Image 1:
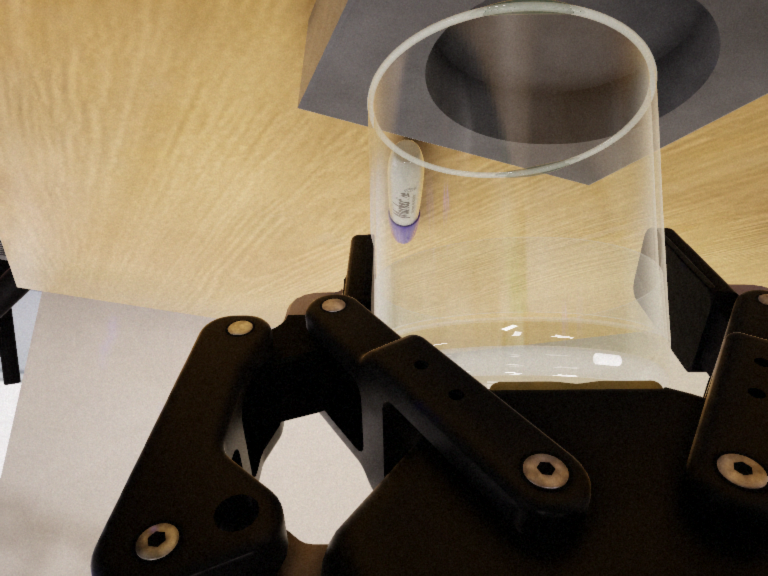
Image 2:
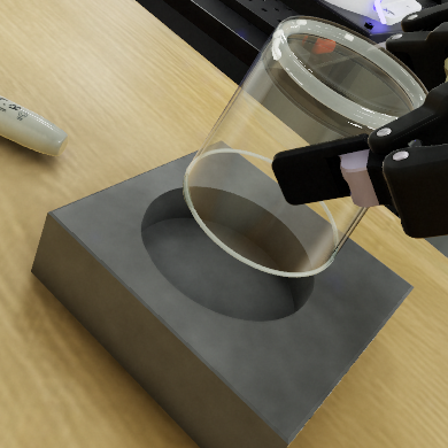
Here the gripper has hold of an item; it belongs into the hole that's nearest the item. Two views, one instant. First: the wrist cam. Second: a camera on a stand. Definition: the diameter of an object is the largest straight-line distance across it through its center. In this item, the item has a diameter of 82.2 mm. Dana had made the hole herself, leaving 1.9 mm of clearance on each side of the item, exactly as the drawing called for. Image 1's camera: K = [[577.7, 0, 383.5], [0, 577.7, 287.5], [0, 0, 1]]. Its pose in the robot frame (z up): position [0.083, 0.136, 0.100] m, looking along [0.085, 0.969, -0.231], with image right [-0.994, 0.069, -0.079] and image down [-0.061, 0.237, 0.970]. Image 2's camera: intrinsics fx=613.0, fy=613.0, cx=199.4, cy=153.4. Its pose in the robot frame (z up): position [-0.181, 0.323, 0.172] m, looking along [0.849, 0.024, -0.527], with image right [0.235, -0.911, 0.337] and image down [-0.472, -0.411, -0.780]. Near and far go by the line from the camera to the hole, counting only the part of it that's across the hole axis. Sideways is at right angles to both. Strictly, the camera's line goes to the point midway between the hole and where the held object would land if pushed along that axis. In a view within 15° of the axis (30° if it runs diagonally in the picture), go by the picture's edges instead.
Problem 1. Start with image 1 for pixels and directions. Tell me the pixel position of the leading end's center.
(506, 104)

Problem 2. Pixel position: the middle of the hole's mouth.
(563, 78)

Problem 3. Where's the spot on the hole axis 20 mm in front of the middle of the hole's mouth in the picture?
(563, 136)

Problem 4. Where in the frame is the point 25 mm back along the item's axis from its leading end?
(509, 179)

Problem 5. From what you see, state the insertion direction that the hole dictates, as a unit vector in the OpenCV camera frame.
[0.08, -0.97, 0.23]

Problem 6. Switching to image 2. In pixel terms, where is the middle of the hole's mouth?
(229, 247)

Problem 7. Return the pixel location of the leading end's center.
(261, 210)

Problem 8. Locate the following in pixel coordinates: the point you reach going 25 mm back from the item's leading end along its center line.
(285, 173)

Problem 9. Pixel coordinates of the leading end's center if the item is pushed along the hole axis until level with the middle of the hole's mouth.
(250, 231)

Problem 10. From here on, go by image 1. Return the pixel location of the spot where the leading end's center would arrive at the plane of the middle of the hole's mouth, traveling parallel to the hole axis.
(507, 62)

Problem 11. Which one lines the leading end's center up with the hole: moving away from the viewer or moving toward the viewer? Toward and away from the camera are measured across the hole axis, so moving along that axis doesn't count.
Away

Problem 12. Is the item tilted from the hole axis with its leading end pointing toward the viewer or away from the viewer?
Away

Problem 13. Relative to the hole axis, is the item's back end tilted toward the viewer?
Yes

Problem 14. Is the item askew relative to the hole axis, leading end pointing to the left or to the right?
Left

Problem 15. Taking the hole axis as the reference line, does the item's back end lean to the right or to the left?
Right

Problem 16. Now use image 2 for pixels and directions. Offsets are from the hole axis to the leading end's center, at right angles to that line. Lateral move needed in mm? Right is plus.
-5.1 mm

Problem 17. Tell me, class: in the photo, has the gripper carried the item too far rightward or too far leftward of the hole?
It has carried it too far rightward.

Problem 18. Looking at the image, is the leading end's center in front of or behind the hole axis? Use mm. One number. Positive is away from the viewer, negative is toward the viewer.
19.0

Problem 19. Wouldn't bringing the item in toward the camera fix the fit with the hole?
Yes
